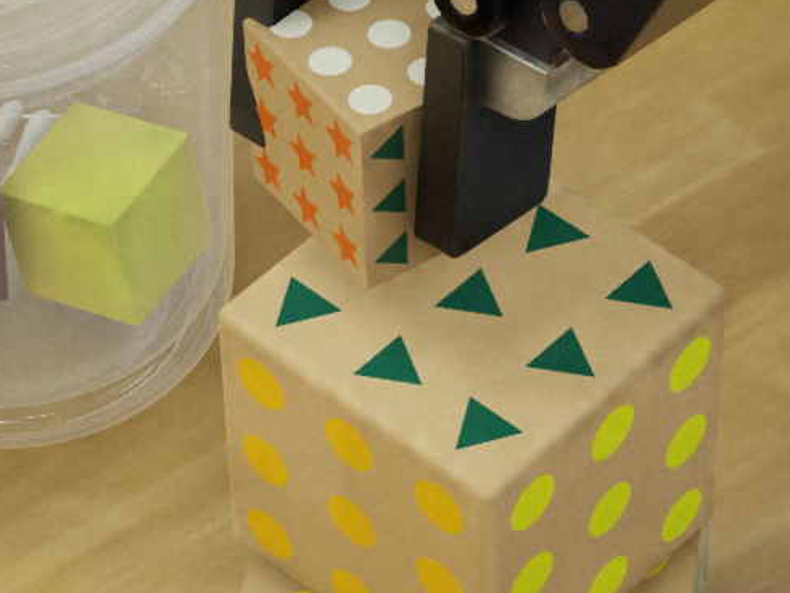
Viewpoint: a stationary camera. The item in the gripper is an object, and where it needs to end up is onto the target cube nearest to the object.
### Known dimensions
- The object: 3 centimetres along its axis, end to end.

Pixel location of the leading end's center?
[394, 192]
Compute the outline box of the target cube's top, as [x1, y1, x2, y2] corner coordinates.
[214, 112, 731, 496]
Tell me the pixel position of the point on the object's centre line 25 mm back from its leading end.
[389, 59]
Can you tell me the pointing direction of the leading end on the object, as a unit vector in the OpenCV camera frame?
[0.03, 0.71, 0.70]
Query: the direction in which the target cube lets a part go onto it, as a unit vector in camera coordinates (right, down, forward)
[0.01, 0.67, 0.75]
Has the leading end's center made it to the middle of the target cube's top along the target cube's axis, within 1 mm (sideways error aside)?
no
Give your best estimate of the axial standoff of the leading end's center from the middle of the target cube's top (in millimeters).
21.7 mm
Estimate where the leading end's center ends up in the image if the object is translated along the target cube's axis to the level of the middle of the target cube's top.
[396, 294]
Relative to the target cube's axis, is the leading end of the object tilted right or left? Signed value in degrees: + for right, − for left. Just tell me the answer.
1
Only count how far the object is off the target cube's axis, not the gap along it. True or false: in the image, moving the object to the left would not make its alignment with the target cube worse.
False
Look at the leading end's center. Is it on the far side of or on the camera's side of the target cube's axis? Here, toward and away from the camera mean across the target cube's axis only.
far side
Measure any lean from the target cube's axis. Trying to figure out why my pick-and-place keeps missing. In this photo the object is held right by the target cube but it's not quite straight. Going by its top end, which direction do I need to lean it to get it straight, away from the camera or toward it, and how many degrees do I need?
Toward the camera, 4°
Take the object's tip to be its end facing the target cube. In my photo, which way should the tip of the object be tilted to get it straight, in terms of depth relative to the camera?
Away from the camera
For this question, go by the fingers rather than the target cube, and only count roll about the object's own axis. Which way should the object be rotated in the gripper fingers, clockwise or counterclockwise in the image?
Counterclockwise
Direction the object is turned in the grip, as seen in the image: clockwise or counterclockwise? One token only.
clockwise
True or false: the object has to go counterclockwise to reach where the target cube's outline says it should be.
True.
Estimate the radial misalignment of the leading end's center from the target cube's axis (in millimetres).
11.2 mm
